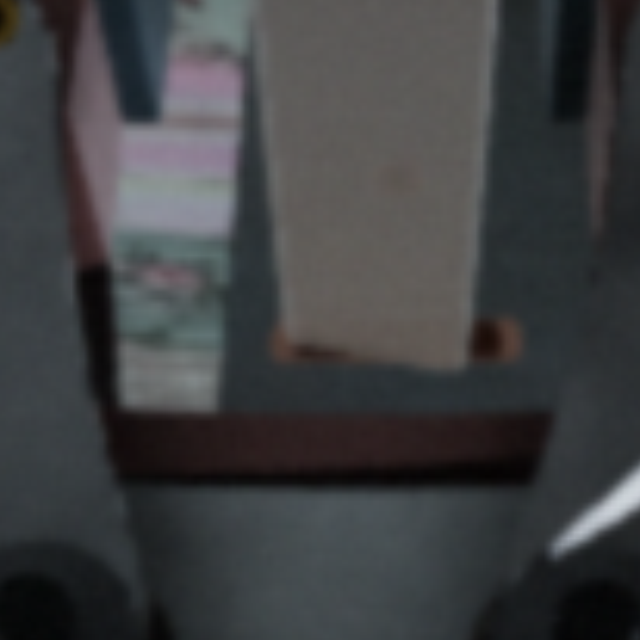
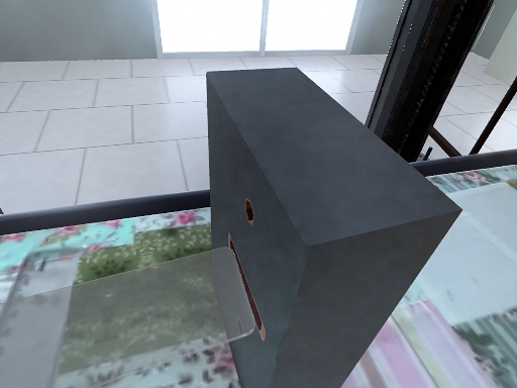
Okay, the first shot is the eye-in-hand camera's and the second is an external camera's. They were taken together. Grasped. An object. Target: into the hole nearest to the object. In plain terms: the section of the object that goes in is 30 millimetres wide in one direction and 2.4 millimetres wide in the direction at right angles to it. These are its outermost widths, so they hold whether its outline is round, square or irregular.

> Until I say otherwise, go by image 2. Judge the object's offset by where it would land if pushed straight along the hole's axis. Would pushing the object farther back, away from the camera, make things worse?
No
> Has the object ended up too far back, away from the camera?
No
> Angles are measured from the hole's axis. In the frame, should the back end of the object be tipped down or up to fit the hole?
up
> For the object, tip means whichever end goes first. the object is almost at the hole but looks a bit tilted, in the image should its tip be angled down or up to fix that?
its tip should be angled down.
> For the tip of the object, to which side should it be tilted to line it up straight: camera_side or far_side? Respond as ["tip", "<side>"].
["tip", "far_side"]
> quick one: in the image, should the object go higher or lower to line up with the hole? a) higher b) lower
a
